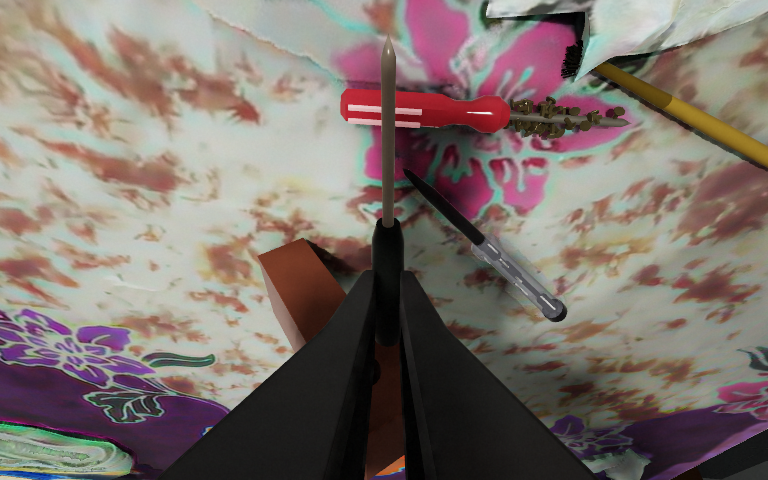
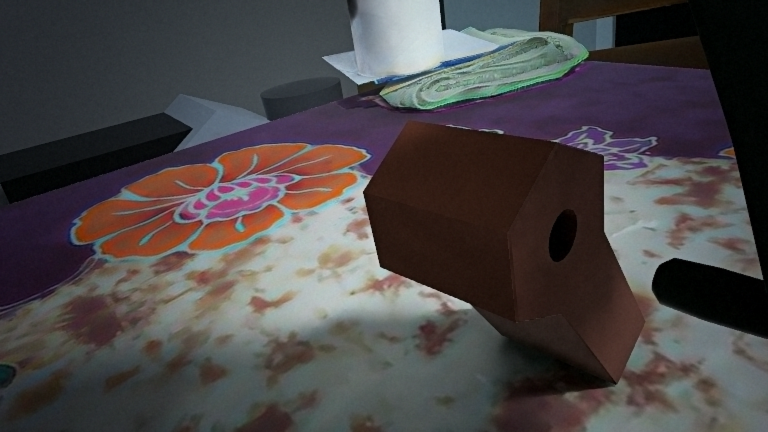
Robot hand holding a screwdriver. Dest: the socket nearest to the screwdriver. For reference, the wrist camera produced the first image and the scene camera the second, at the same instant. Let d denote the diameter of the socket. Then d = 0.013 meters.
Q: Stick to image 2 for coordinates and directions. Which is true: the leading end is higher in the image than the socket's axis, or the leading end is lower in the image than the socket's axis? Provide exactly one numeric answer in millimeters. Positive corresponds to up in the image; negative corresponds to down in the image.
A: -3.4

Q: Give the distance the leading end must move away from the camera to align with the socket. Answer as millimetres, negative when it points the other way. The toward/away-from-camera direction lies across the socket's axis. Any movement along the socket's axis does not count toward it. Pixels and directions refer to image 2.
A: +8.0

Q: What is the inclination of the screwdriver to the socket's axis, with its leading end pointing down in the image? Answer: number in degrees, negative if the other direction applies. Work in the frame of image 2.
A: 0
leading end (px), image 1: (387, 337)
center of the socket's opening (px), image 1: (363, 371)
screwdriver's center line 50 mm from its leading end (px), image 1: (388, 220)
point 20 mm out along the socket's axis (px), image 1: (362, 341)
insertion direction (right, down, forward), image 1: [-0.01, 0.72, 0.69]
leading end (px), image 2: (657, 278)
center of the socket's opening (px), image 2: (563, 235)
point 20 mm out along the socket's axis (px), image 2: (648, 258)
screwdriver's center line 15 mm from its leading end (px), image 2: (743, 303)
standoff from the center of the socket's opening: 25.2 mm
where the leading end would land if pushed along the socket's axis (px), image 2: (543, 245)
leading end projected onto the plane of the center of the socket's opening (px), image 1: (386, 375)
